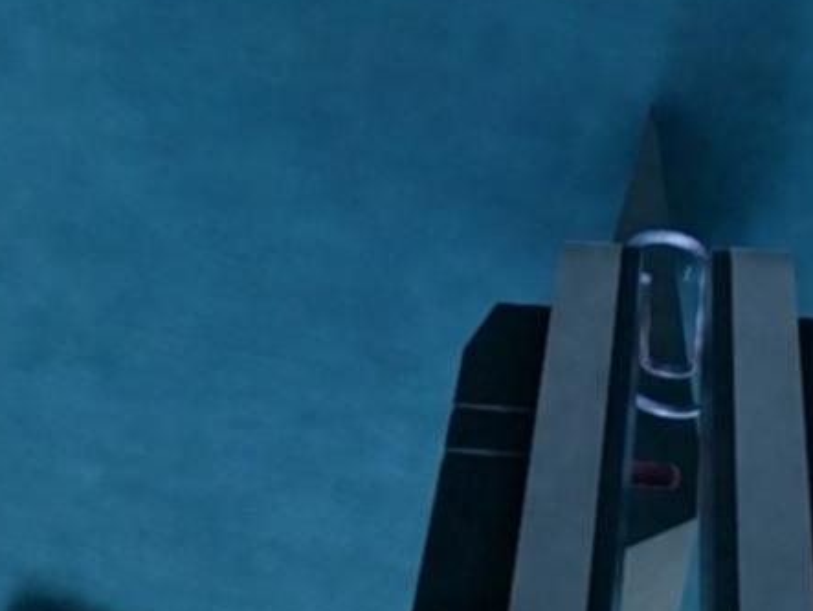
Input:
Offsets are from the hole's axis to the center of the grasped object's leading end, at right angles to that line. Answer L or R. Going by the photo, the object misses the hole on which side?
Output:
R

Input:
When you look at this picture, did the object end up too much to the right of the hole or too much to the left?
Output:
right

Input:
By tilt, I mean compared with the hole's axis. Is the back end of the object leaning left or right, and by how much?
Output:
Left, 3°

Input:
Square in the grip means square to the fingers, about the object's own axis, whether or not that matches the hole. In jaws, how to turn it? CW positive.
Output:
-7°

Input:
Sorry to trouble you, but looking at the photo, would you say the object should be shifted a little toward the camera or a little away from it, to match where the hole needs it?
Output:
toward

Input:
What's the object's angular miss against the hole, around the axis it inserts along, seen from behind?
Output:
7 degrees clockwise

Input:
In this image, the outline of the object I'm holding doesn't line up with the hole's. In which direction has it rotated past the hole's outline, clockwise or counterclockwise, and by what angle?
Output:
Clockwise, 7°.

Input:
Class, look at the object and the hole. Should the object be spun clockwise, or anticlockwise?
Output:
anticlockwise
